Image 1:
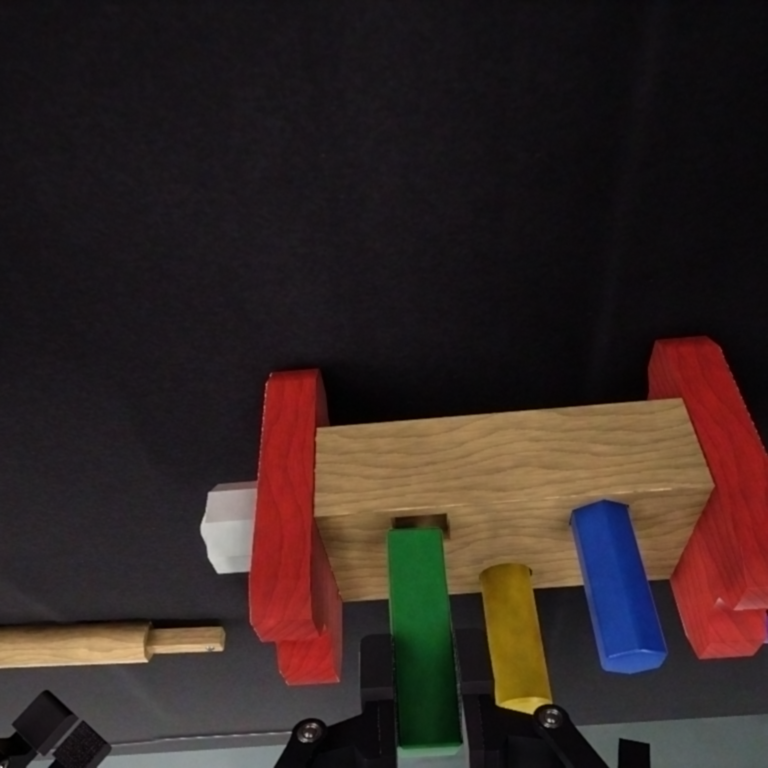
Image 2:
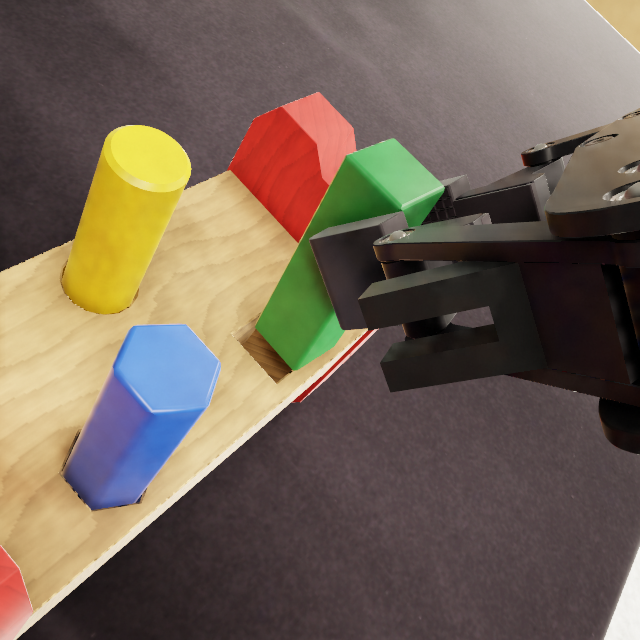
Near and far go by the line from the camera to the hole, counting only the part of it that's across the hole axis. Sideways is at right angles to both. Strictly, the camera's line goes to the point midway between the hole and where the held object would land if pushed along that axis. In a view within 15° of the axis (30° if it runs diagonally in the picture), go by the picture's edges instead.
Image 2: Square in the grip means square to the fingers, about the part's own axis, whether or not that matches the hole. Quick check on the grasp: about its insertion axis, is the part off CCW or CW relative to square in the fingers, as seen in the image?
CW
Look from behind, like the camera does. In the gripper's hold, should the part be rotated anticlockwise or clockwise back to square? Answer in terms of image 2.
It should be rotated anticlockwise by 2.7 degrees.
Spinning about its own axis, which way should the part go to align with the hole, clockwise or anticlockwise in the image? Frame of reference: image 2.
It should go anticlockwise.
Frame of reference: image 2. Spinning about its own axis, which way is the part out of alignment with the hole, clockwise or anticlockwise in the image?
It's out clockwise.
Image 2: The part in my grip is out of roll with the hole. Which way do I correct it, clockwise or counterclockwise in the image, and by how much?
Counterclockwise, by 5.4°.
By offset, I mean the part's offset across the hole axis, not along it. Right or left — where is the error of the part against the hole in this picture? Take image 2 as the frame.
Right
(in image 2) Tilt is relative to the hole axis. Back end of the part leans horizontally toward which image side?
Left
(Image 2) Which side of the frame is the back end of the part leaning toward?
Left
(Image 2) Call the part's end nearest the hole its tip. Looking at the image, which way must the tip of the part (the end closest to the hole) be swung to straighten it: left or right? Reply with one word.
left
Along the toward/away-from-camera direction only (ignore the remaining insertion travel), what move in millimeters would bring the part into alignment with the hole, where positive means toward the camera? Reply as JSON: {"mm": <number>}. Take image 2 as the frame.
{"mm": 1.9}
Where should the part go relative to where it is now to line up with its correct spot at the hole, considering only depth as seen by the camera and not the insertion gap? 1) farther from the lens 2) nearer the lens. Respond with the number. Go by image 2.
2
